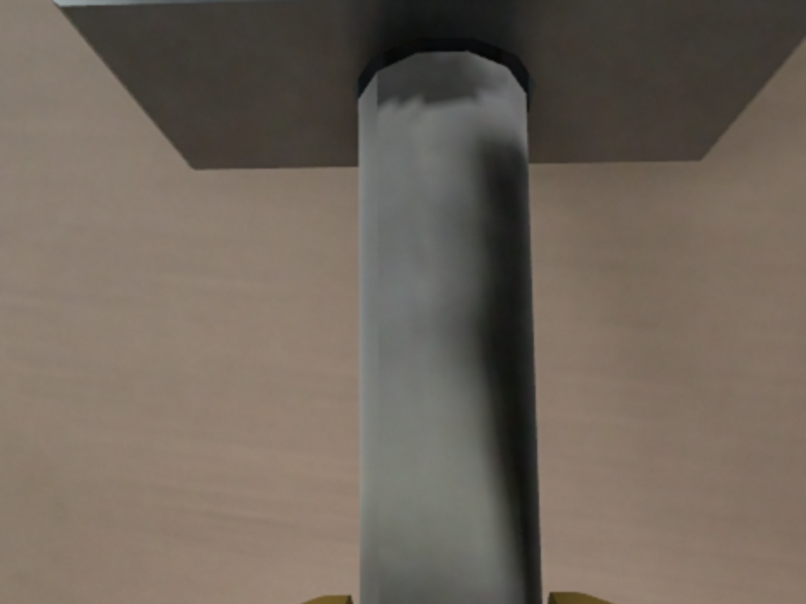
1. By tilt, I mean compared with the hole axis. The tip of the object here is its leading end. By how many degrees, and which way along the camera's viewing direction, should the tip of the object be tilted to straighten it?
3° toward the camera
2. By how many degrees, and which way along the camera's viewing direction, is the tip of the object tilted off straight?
3° away from the camera
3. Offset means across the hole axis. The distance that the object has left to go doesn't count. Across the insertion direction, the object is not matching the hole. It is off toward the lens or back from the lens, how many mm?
Back from the lens, 2 mm.
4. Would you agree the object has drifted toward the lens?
No
